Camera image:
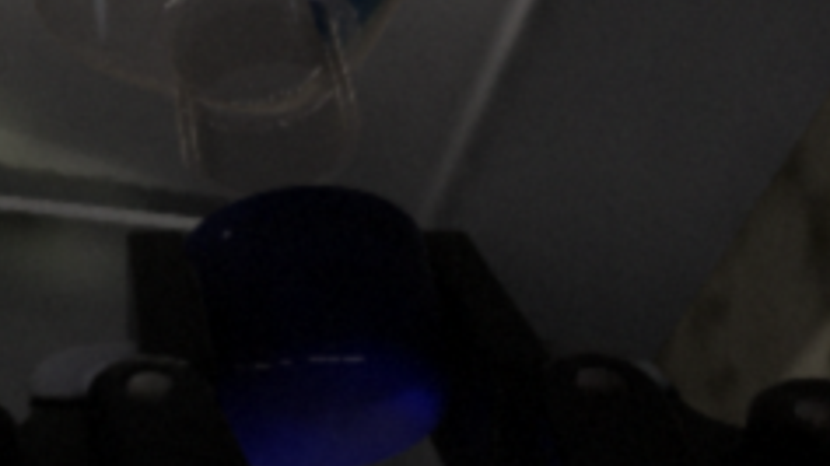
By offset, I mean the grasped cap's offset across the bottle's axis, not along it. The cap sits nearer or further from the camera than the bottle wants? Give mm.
Further, 2.0 mm.
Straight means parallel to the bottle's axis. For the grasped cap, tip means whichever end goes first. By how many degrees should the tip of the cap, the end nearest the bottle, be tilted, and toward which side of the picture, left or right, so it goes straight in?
3° to the left
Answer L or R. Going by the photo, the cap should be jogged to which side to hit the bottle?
L
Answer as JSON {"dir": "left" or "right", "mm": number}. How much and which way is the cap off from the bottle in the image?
{"dir": "right", "mm": 0.8}
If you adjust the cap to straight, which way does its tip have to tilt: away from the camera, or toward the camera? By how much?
Away from the camera, 10 degrees
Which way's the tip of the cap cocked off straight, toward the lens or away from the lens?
Toward
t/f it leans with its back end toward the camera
false
